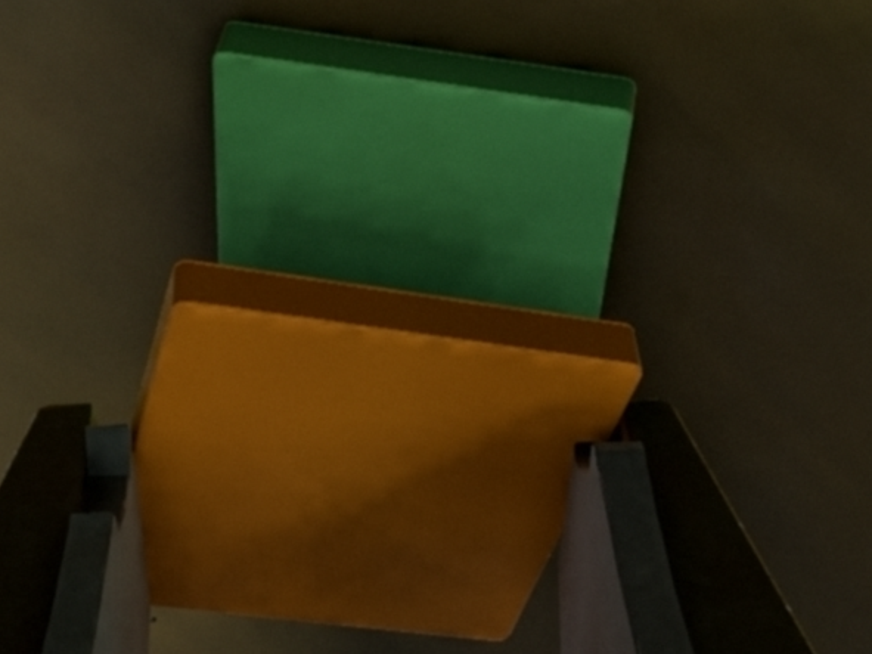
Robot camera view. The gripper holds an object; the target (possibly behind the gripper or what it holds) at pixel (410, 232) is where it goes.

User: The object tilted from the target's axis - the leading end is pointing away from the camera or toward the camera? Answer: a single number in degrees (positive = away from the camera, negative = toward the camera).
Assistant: 4
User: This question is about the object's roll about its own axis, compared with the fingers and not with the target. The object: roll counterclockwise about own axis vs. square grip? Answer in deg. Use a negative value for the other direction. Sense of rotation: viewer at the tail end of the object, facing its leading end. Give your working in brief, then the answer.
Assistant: Across its leading end, its midline runs from (132, 415) to (564, 469)
Square in the fingers, that would run from (129, 450) to (574, 435)
So it's rolled about 14° clockwise
Answer: -14
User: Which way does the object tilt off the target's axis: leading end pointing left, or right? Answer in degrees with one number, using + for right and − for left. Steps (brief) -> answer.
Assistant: Leading end at (354, 443)
10 mm back along its center line: (361, 594)
If it were straight, that would be at (318, 596)
The difference has a component of 41.8 px right
At about 19.38 px/mm, that's 41.8 / 19.38 = 2.2 mm
Its tail end leans asin(2.2 / 10) = 13° that way, so its leading end points left
Answer: -13
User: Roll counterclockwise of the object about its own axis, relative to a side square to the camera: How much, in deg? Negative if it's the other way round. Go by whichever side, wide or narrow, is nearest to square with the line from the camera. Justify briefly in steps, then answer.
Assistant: Across its leading end, its midline runs from (132, 415) to (564, 469)
Square to the camera, that would run from (130, 456) to (575, 429)
So it's rolled about 16° clockwise
Answer: -16
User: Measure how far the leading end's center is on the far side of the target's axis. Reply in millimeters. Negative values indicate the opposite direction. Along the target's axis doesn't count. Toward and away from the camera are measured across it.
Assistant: -0.1
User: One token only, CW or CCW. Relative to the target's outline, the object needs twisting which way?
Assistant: CCW
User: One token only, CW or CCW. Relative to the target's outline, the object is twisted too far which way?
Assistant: CW
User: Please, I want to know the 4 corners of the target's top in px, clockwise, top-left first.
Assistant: (209, 51), (635, 113), (588, 390), (218, 333)
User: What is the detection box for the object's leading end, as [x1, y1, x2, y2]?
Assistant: [95, 255, 636, 596]
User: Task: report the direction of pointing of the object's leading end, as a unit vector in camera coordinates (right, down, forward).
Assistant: [-0.08, -0.64, 0.76]
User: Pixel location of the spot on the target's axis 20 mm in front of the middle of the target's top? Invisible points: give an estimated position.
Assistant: (350, 493)
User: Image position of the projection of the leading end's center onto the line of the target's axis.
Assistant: (361, 445)
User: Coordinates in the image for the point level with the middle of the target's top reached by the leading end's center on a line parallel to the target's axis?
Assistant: (404, 229)
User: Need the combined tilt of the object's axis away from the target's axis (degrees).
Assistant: 13
